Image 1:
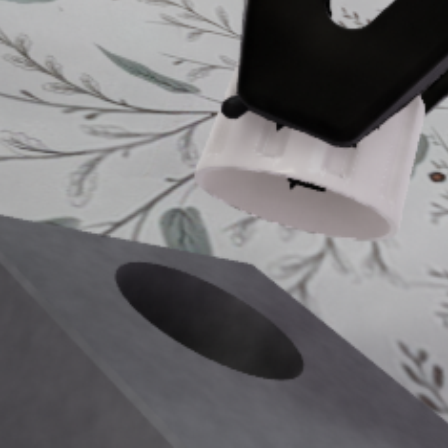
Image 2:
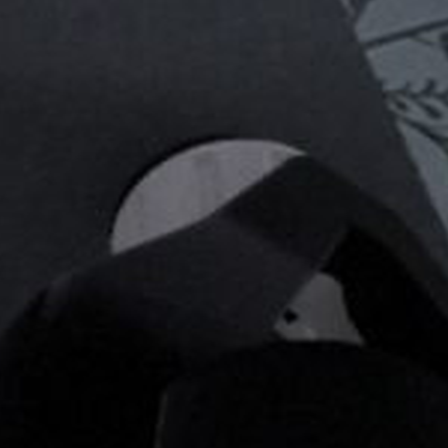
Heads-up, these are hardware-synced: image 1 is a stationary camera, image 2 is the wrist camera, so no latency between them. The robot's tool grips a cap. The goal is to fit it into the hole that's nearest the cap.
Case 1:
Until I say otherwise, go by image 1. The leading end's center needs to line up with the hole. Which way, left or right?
Left
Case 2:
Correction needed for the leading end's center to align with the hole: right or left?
Left
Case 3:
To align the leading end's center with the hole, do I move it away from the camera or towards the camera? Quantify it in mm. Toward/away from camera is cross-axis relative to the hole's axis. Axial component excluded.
Away, 4.0 mm
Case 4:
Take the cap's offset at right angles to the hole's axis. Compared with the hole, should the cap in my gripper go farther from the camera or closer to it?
It should go farther from the camera.
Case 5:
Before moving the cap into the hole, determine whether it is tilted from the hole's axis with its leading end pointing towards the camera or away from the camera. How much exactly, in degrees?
Towards, 23°
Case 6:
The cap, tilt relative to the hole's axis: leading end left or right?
Right
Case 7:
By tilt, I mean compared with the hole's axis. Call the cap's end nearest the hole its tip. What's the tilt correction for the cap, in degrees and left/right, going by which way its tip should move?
14° left
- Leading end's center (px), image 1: (297, 206)
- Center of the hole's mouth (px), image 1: (213, 317)
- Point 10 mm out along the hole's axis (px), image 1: (251, 255)
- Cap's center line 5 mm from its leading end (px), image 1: (307, 172)
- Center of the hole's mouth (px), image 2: (220, 244)
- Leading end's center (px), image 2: (235, 241)
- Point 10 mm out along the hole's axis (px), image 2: (226, 261)
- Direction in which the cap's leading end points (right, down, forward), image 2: [-0.15, -0.52, 0.84]
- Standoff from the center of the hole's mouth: 19.5 mm
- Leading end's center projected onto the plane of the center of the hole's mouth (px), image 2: (223, 210)
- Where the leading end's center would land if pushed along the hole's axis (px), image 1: (220, 333)
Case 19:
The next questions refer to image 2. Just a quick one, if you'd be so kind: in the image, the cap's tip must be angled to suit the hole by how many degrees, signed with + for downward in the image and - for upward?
+26°
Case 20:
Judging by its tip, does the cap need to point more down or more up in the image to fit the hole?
down
